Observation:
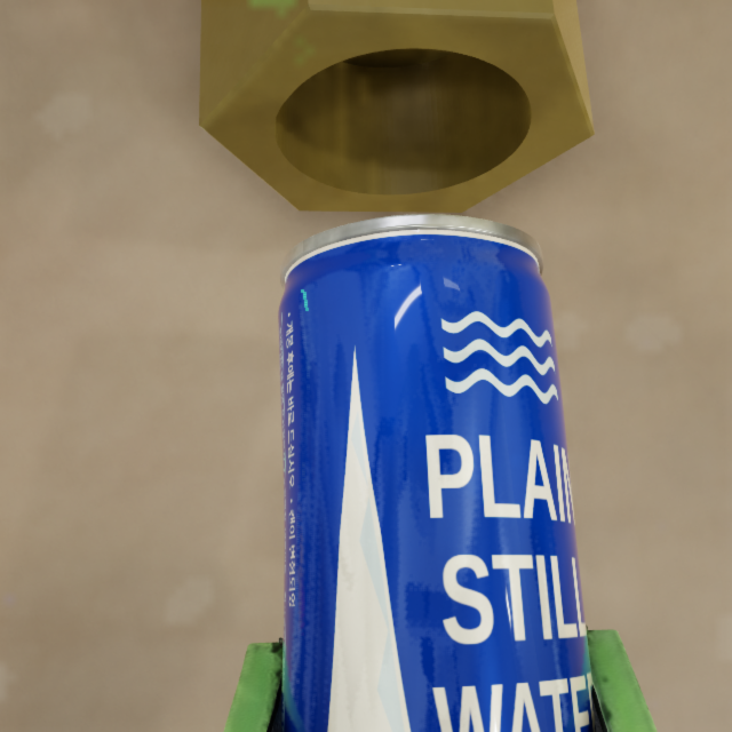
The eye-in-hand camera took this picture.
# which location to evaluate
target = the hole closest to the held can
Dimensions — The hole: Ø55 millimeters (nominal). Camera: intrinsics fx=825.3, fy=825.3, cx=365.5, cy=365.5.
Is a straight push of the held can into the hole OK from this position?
No. Shift the held can 3.8 mm away from the camera. Then guide it straight in.
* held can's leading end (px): (410, 269)
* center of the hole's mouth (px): (402, 132)
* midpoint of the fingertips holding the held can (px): (435, 676)
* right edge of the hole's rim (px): (531, 122)
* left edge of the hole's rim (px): (275, 142)
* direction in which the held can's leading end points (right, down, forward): [-0.03, -0.96, 0.29]
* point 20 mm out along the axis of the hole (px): (407, 217)
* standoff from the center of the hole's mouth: 33.5 mm
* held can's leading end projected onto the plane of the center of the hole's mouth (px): (401, 122)
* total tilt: 1°
